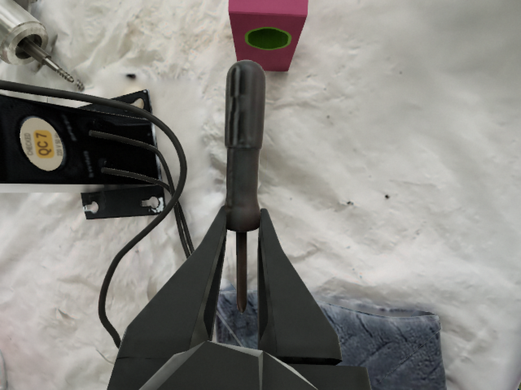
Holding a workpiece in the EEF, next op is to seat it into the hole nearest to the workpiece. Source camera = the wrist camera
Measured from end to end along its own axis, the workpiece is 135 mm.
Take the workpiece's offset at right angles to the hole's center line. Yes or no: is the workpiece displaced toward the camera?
Yes
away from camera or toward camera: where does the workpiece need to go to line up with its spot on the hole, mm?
away from camera, 12.8 mm
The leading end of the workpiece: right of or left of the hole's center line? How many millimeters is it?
10.5 mm left
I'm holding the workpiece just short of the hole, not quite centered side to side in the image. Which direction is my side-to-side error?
Leftward.
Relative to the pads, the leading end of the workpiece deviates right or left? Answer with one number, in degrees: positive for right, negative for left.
-2
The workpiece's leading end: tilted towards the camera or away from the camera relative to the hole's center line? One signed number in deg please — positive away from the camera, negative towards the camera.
-2
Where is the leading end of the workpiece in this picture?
[246, 62]
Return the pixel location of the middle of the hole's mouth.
[267, 39]
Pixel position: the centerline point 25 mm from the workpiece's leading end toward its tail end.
[245, 114]
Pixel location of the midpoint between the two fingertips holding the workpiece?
[244, 213]
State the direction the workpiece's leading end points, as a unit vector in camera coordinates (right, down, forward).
[0.04, -0.99, -0.14]
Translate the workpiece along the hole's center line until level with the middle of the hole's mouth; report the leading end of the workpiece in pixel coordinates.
[248, 25]
